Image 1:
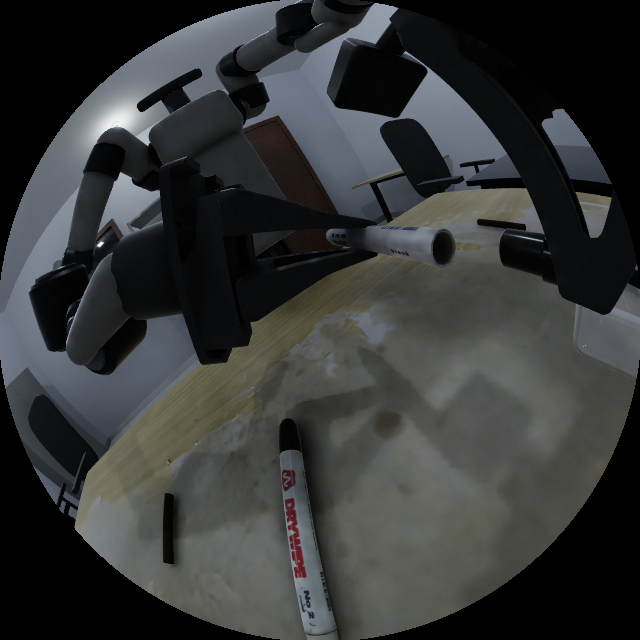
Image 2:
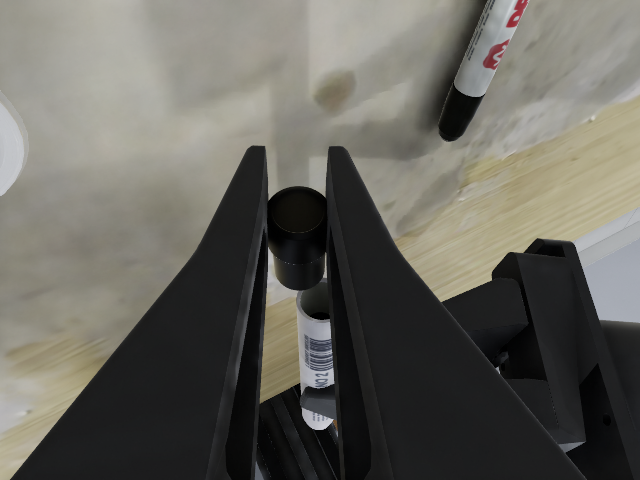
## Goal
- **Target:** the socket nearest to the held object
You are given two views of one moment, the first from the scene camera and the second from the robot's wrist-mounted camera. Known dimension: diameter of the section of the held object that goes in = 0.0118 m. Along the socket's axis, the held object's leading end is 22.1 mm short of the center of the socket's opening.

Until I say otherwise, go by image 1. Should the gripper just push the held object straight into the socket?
No. Move the held object 4 mm toward the bottom of the picture and 5 mm toward the viewer. Then slide it straight in.
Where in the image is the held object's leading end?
[506, 247]
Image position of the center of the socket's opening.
[444, 248]
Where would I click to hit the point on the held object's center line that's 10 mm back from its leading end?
[535, 253]
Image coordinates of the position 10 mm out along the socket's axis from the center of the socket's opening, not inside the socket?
[466, 253]
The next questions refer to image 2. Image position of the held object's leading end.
[299, 269]
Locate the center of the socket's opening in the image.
[322, 299]
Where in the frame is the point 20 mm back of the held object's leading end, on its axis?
[298, 221]
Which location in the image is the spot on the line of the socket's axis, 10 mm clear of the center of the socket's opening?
[322, 281]
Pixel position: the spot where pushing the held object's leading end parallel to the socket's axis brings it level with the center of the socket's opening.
[301, 312]
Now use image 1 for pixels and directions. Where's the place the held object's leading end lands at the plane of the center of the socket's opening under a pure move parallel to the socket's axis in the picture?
[454, 238]
